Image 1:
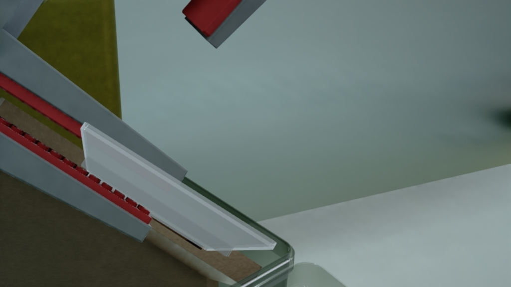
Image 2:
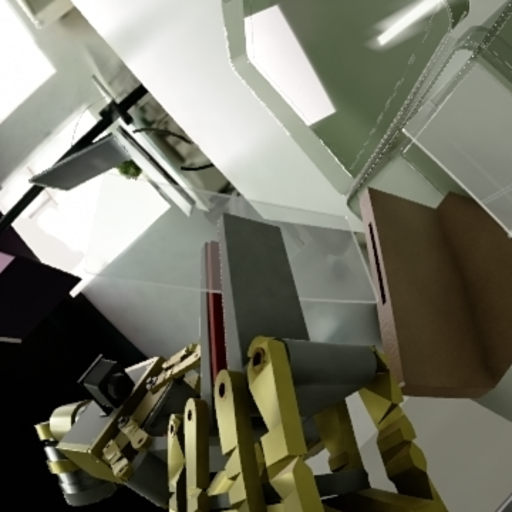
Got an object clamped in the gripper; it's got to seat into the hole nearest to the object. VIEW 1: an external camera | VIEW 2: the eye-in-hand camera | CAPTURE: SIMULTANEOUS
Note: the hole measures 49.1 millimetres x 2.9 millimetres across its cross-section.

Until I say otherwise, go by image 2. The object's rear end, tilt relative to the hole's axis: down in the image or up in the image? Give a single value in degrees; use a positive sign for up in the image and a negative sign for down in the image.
-6.7

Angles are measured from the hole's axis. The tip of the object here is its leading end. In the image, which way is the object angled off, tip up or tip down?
Tip up

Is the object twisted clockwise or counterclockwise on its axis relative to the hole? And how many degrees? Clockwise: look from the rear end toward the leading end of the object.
clockwise, 0.5°

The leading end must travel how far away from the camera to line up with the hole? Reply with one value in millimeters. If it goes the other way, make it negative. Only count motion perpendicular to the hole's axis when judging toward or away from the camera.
2

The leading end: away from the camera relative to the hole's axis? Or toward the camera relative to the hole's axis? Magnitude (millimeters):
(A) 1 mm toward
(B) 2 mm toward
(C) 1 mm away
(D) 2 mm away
B

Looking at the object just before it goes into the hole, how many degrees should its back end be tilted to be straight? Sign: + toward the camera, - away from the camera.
-11.5°

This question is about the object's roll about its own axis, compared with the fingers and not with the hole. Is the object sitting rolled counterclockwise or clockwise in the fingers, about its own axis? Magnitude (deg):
counterclockwise, 0.3°

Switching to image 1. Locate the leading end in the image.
(148, 212)

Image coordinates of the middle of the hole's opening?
(147, 211)

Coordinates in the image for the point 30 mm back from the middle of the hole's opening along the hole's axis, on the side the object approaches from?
(173, 213)

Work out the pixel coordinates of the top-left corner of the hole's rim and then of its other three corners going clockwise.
(92, 170), (205, 243), (201, 250), (87, 177)

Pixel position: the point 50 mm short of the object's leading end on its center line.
(159, 203)

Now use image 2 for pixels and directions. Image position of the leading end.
(361, 256)

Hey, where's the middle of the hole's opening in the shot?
(376, 259)

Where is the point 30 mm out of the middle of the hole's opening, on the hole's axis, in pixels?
(316, 243)

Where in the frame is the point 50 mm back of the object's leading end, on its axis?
(255, 243)

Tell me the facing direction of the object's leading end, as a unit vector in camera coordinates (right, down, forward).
[0.91, 0.20, 0.36]

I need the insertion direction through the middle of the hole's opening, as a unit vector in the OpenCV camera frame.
[0.94, 0.30, 0.16]

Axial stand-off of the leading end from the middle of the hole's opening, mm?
9 mm

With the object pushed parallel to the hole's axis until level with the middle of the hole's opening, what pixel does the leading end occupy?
(378, 261)

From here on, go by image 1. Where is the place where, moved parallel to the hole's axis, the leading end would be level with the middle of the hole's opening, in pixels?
(141, 211)

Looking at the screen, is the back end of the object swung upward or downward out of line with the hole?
upward

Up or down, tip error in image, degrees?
Down 3.1°
